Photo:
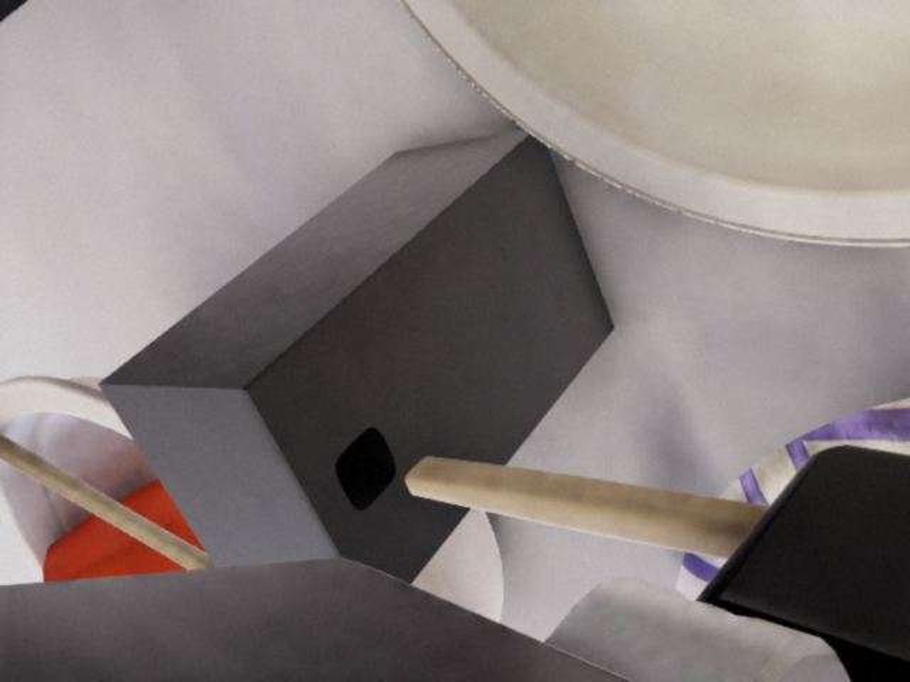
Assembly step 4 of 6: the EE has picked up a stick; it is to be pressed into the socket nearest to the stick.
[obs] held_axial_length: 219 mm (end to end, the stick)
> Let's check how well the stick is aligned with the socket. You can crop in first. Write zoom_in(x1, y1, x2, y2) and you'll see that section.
zoom_in(190, 210, 620, 640)
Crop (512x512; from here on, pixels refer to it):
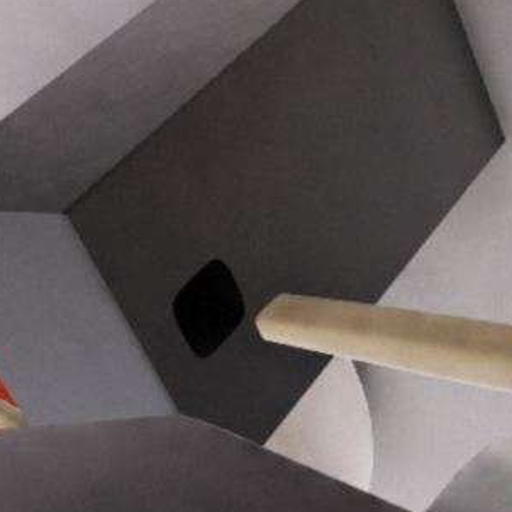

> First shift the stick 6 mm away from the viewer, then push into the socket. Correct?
No. Swing the stick's tail end 2° toward the top of the picture and 6° away from the viewer, pivoting on its leading end. Then make that move, and push it straight in.
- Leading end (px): [272, 316]
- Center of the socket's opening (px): [210, 308]
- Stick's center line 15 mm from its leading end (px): [370, 333]
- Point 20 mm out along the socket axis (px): [336, 321]
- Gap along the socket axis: 16 mm
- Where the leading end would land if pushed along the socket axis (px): [170, 305]
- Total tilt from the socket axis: 6°
